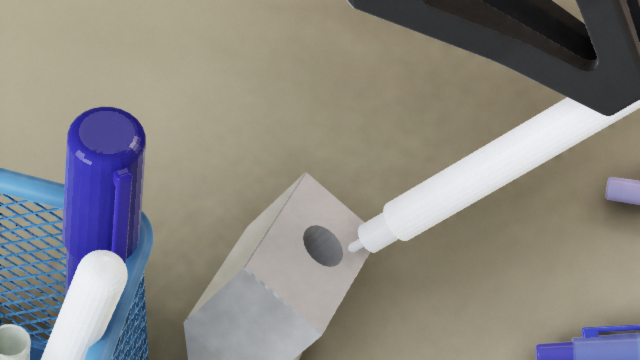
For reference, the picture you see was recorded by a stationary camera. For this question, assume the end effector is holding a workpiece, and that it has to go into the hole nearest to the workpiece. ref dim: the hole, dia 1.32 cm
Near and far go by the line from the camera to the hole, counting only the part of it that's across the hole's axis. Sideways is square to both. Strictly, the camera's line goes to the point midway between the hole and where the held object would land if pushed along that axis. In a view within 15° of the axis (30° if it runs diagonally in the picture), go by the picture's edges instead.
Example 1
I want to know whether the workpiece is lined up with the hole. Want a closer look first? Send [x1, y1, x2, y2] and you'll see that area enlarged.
[250, 160, 440, 350]
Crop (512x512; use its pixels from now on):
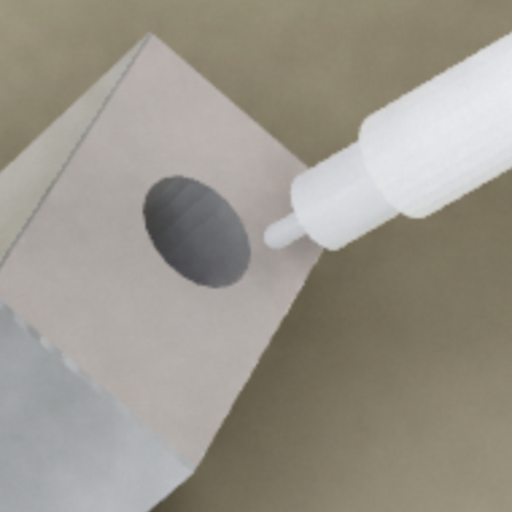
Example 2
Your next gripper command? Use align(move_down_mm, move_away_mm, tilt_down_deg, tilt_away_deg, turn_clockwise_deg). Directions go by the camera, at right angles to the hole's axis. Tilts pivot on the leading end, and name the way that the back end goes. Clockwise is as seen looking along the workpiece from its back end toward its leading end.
align(-5.6, -4.9, -10, -10, 0)
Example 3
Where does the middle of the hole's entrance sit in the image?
(197,231)
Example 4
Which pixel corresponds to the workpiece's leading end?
(266,242)
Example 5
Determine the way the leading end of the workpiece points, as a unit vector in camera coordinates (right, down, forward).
[-0.74, 0.45, 0.51]
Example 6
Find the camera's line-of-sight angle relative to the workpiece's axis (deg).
59 deg
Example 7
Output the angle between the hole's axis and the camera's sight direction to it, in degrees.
48 deg
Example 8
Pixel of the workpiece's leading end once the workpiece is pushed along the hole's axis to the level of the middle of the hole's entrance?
(256,251)
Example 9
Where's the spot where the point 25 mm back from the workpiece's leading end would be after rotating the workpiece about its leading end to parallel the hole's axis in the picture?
(406,119)
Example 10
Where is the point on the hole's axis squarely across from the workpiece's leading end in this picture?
(207,222)
